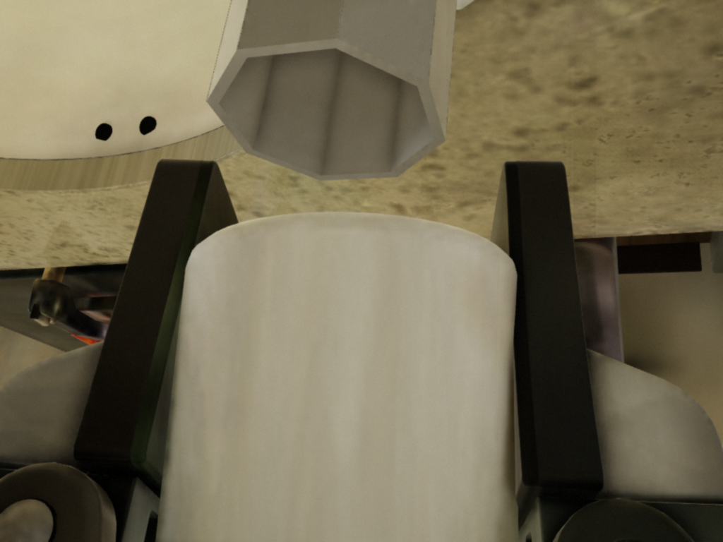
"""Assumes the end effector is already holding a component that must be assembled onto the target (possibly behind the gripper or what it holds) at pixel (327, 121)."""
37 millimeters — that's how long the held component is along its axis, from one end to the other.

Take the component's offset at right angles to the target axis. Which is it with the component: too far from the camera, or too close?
Too close to the camera, 2.8 mm.
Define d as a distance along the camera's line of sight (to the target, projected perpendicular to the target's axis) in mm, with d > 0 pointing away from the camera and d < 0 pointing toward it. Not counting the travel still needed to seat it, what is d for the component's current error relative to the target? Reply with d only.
-2.8
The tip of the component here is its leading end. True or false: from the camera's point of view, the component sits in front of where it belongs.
True
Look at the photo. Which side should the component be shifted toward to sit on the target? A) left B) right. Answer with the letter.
A
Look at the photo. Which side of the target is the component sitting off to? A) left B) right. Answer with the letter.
B
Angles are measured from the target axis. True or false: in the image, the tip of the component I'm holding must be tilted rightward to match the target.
True
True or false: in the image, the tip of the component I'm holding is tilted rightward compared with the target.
False
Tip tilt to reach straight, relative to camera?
6° away from the camera.
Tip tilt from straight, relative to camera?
6° toward the camera.
